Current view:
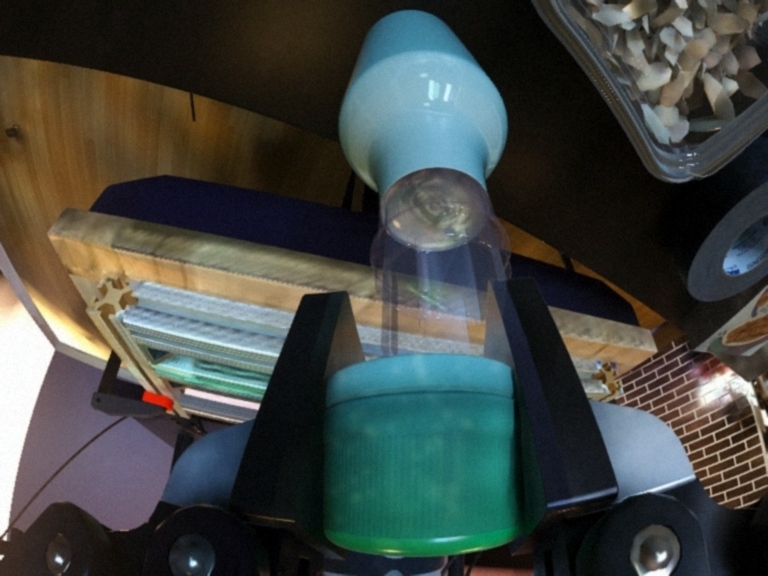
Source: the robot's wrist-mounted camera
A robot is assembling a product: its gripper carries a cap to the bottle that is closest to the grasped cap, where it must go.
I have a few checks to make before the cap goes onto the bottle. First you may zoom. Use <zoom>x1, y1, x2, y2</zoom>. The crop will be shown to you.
<zoom>200, 230, 540, 570</zoom>
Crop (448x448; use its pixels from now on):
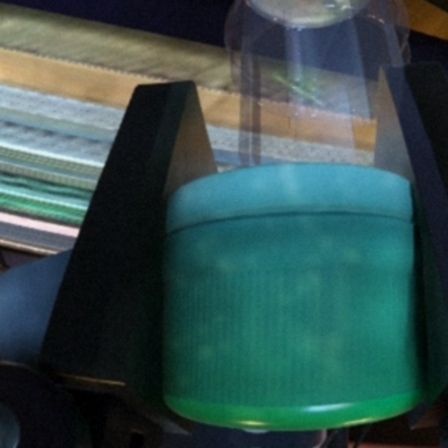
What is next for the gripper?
Swing the cap's tail end 4 deg towards the camera, pivoting on its leading end. Move the cap 4.3 mm right and 1.7 mm away from the camera. Then push it straight on.
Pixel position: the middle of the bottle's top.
[330, 165]
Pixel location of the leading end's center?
[292, 208]
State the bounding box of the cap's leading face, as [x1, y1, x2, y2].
[166, 160, 417, 237]
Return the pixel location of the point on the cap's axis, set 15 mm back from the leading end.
[295, 355]
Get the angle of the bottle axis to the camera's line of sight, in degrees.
64
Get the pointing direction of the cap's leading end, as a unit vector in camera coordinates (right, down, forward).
[0.01, -0.83, 0.55]
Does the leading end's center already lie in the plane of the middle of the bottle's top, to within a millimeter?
no
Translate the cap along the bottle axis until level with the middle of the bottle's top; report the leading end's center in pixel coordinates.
[291, 161]
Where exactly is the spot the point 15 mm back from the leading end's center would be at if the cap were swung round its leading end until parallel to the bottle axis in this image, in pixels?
[295, 355]
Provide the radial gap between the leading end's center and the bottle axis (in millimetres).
4.6
